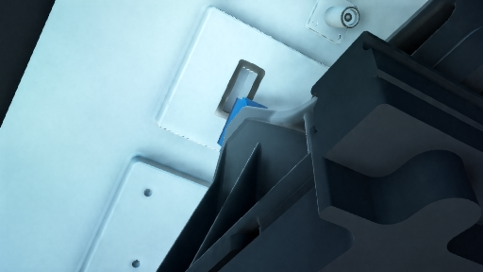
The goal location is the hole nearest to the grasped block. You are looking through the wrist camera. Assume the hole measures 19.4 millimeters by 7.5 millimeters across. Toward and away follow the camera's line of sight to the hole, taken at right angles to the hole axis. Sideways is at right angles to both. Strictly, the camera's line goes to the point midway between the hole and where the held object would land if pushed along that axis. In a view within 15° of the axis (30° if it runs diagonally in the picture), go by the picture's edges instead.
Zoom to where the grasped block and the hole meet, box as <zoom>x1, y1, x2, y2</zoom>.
<zoom>160, 20, 320, 180</zoom>
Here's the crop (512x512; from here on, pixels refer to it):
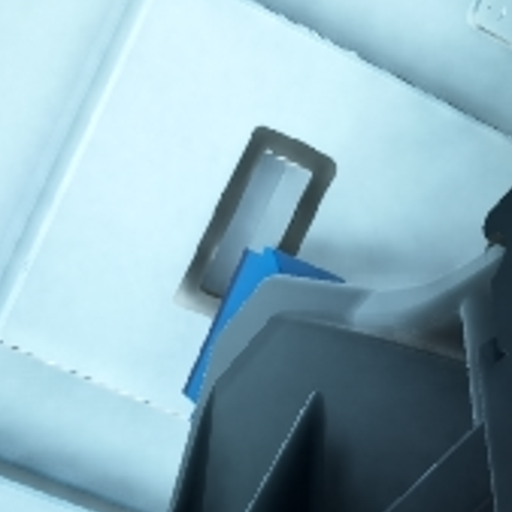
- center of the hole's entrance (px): (257, 231)
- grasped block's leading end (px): (237, 329)
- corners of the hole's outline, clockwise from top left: (265, 147), (316, 172), (249, 313), (197, 289)
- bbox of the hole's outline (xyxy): [197, 147, 316, 313]
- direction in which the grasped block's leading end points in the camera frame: [-0.30, -0.23, 0.93]
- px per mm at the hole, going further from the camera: 7.6
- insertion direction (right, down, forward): [-0.31, -0.23, 0.92]
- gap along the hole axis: 15.0 mm
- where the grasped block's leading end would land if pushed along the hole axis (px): (201, 305)

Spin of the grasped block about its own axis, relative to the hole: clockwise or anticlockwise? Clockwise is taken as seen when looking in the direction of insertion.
anticlockwise

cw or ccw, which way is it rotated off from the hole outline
ccw

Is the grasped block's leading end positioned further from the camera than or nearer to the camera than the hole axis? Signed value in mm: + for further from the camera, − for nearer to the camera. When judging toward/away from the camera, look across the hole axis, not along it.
-1.3
